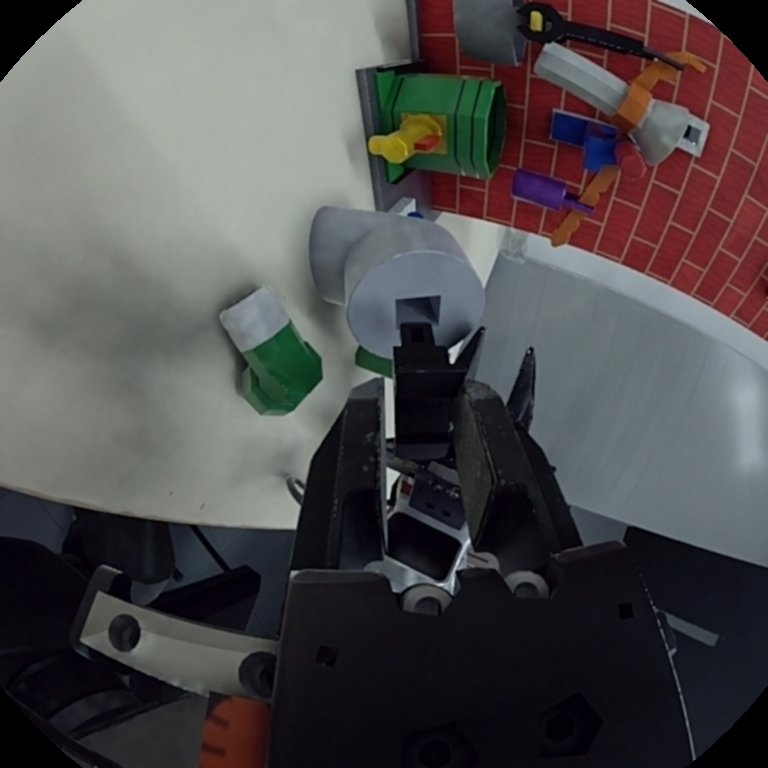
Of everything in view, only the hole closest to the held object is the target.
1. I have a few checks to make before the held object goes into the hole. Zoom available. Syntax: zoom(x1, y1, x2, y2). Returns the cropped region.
zoom(290, 240, 510, 460)
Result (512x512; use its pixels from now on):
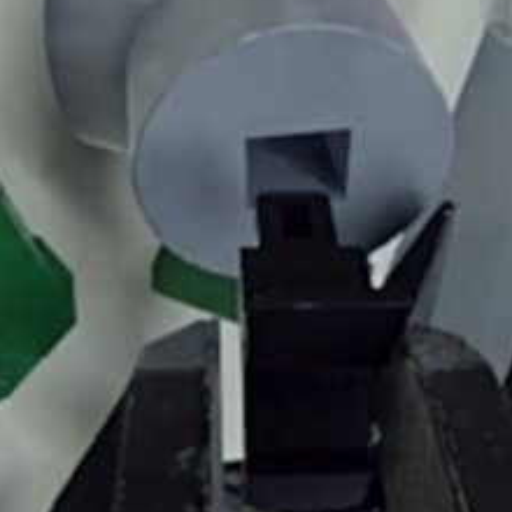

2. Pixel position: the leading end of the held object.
[289, 208]

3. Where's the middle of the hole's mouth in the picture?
[298, 170]

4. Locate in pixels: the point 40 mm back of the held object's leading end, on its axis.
[313, 403]

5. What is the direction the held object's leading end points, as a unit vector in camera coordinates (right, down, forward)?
[-0.01, -0.74, 0.67]

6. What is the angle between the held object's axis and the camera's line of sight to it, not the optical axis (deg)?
39°

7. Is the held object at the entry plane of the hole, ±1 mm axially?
no

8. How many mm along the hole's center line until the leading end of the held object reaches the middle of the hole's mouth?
15.0 mm

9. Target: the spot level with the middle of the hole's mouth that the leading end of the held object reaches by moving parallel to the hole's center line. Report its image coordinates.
[274, 153]

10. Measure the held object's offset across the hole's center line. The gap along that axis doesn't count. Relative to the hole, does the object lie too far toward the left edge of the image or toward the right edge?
It lies too far toward the left edge.

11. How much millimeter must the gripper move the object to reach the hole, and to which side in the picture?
3.2 mm to the right

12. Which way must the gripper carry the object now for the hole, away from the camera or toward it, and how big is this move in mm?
Away from the camera, 5.3 mm.

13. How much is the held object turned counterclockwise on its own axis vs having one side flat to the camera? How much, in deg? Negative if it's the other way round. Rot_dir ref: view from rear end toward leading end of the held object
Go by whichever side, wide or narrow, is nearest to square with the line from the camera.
-8

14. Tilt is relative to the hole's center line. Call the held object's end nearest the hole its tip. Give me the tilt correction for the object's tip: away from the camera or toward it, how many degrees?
Toward the camera, 5°

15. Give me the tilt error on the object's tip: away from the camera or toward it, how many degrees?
Away from the camera, 5°

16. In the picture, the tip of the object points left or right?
right

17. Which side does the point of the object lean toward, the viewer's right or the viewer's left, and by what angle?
The viewer's right, 5°
